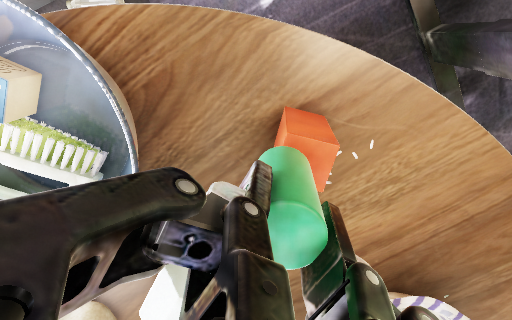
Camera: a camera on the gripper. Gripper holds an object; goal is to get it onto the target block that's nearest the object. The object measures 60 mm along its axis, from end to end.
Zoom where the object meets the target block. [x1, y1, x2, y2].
[180, 90, 390, 300]
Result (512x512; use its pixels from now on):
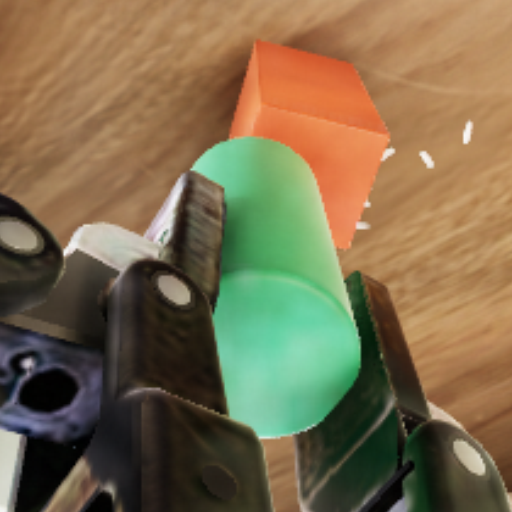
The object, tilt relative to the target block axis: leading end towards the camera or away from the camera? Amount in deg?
1 deg away
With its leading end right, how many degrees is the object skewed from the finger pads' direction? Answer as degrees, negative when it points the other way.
0
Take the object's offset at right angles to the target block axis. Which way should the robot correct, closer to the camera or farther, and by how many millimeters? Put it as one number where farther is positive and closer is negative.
-1.0 mm
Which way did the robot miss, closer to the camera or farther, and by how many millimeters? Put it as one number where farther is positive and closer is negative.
+1.0 mm
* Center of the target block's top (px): x=306, y=179
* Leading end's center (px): x=250, y=198
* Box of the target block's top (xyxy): [225, 101, 392, 251]
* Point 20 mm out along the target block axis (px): x=314, y=219
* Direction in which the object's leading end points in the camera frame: [0.07, -0.37, 0.93]
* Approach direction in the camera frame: [0.07, -0.38, 0.92]
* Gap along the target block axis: 4.7 mm
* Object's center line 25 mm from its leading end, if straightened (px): x=252, y=253
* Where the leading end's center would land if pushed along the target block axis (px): x=250, y=189
